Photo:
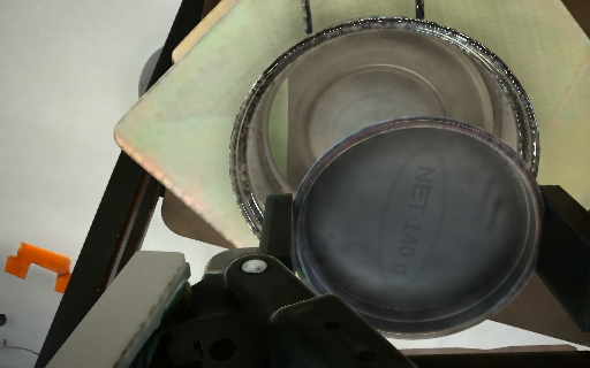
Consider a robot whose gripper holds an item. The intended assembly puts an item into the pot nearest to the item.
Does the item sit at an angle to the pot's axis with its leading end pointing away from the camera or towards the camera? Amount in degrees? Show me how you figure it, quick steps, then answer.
If it were straight, the item would be seen about 33° from end-on
It's seen about 29° from end-on
Its back end leans 33 - 29 = 4° towards the camera, so its leading end points away from the camera
=> Away, 4 deg

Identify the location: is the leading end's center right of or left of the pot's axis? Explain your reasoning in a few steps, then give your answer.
Leading end at [411, 222], pot at [380, 170]
Gap along the axis ≈ 33.9 mm
Pushed straight in, it lands at [400, 166]
Its miss has a component of 20.0 px right
Scale that way ≈ 3.12 px/mm
Offset = 20.0 / 3.12 = 6.4 mm
=> Right
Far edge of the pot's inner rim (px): [401, 286]
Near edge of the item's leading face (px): [395, 122]
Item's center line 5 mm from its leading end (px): [413, 231]
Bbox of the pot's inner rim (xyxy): [233, 23, 533, 287]
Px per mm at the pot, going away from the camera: 2.7
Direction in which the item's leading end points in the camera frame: [0.07, -0.42, 0.91]
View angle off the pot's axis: 28 deg
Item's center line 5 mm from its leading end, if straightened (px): [413, 232]
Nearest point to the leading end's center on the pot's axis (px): [388, 227]
